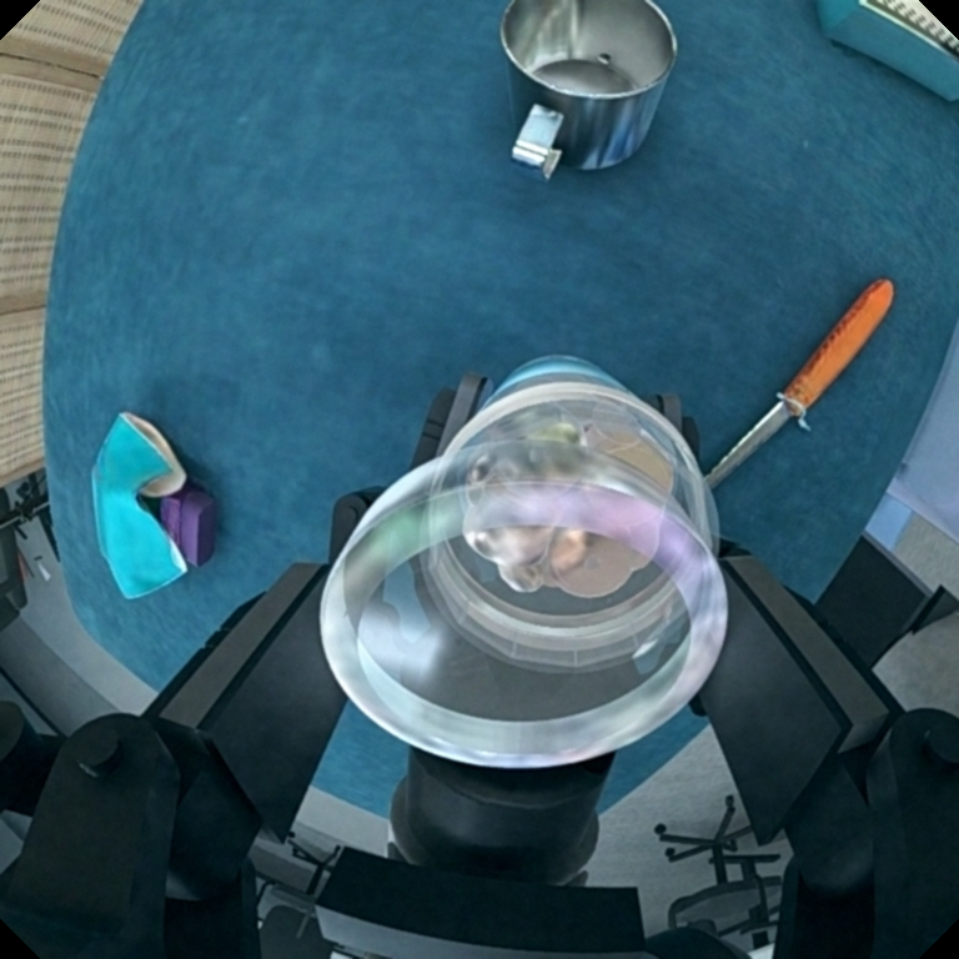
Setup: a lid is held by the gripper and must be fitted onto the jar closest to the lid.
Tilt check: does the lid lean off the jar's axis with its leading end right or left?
Left
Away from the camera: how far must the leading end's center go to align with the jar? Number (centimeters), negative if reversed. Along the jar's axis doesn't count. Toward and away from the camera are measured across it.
-0.33
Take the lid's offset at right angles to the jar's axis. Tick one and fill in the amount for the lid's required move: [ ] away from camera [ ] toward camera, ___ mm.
Toward camera, 3.3 mm
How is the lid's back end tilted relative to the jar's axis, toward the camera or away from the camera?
Away
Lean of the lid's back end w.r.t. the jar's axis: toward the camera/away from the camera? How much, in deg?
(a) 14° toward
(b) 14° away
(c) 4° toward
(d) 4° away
d
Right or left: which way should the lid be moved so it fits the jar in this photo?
right
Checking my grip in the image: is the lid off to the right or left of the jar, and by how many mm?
Left, 7.7 mm
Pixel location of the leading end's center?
(524, 616)
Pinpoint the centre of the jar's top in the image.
(575, 561)
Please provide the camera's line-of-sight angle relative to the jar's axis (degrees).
31°
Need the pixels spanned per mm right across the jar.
6.0
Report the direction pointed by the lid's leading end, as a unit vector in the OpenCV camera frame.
[0.06, -0.41, 0.91]
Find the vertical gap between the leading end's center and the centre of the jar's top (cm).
1.12 cm
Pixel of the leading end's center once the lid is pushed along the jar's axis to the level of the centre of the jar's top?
(529, 577)
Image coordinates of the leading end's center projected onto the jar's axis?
(577, 600)
